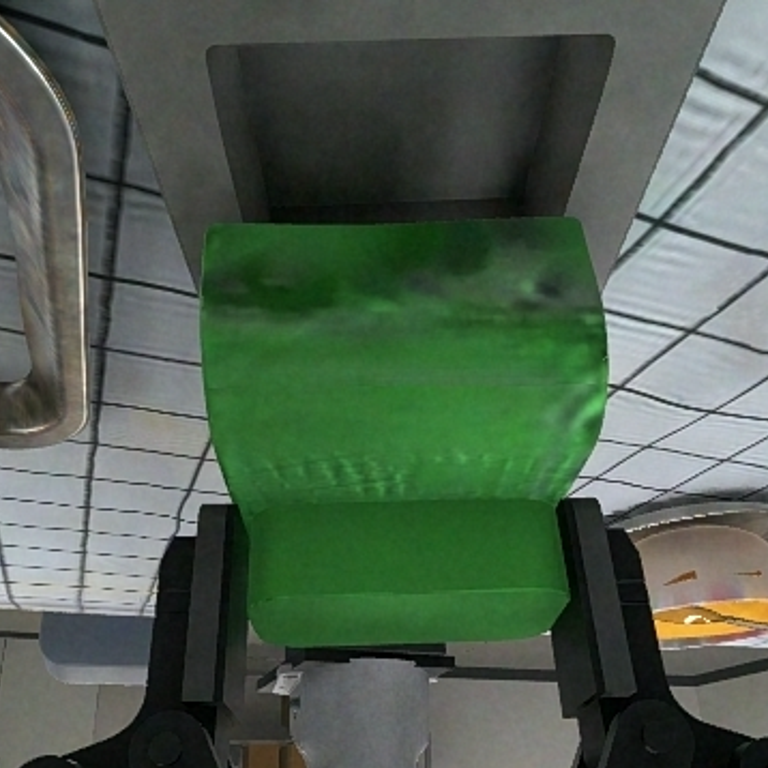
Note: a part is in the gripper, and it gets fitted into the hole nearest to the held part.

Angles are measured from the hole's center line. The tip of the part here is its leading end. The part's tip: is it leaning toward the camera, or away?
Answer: away
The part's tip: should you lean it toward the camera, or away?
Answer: toward
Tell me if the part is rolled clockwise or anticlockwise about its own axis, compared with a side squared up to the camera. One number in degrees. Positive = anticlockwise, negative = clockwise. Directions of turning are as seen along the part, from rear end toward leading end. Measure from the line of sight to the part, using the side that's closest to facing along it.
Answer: -4
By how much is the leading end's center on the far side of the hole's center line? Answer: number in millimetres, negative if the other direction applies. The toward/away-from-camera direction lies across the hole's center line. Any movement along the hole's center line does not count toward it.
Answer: 13
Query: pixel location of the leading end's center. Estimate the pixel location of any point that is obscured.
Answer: [388, 343]
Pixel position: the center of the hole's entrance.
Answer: [404, 200]
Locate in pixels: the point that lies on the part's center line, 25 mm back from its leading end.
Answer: [394, 444]
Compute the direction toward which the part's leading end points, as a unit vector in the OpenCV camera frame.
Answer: [-0.04, -0.88, 0.47]
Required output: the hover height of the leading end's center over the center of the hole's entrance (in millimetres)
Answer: 25
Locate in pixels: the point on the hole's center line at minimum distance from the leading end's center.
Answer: [409, 300]
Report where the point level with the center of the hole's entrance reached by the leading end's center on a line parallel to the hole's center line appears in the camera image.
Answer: [384, 249]
